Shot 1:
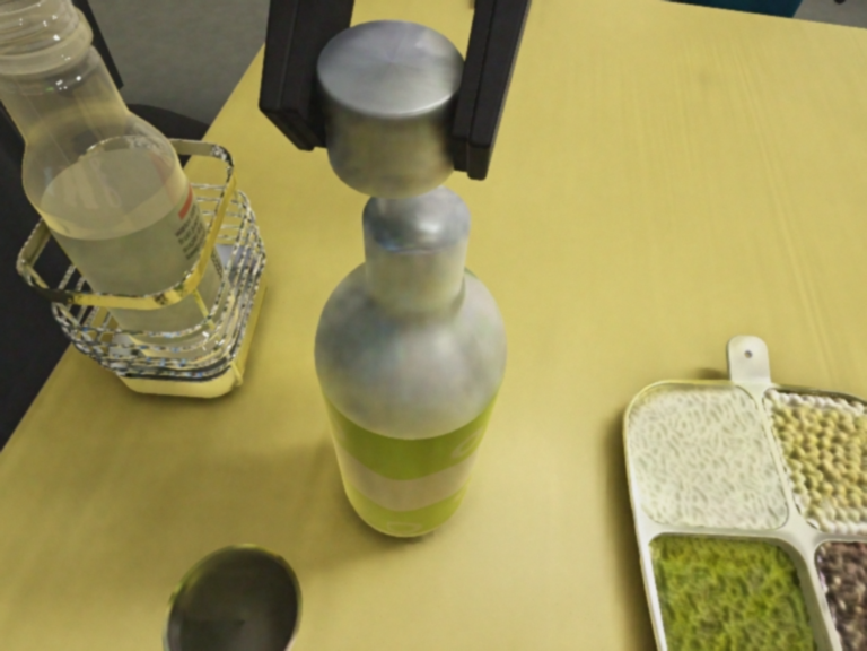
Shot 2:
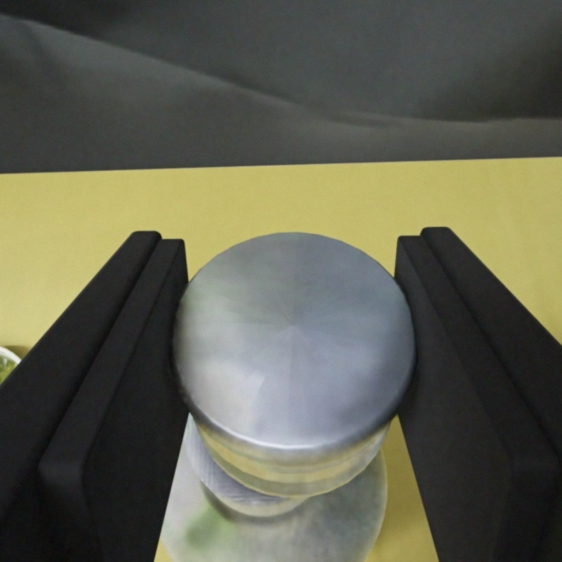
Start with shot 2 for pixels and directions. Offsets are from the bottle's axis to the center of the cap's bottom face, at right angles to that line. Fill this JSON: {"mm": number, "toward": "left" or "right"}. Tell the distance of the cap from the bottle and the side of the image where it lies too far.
{"mm": 6, "toward": "right"}
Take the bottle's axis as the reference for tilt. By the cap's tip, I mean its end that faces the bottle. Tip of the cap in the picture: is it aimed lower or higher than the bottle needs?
lower
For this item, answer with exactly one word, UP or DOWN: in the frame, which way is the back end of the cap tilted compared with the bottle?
UP
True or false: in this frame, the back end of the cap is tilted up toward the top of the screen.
True
